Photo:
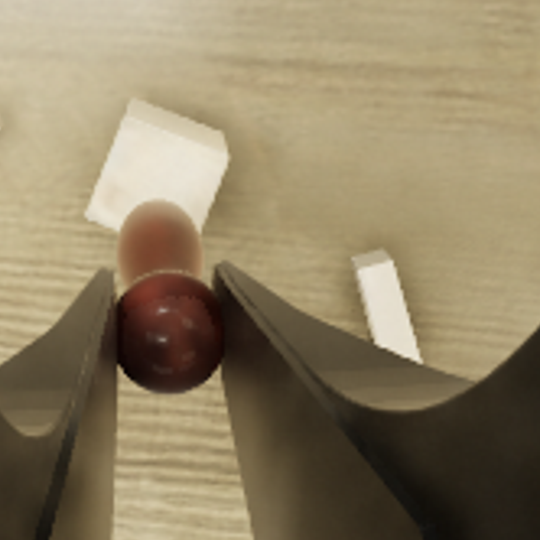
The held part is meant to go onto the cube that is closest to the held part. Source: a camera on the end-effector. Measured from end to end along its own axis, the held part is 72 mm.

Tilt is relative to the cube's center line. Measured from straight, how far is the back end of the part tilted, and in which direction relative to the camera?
6°, toward the camera
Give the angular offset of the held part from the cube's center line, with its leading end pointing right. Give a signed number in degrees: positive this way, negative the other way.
-3
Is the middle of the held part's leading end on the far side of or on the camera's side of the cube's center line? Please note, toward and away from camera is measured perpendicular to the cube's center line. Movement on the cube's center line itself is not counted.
far side
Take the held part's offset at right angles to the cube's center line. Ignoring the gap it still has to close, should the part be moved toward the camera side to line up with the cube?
Yes
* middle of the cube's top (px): [157, 188]
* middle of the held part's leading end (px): [157, 236]
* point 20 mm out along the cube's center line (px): [155, 213]
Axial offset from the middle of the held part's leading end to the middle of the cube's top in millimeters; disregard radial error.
Unclear at this size: roughly 4 to 26 mm. A closer look would help.
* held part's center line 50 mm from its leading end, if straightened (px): [152, 334]
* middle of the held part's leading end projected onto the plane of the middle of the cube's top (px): [159, 213]
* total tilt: 6°
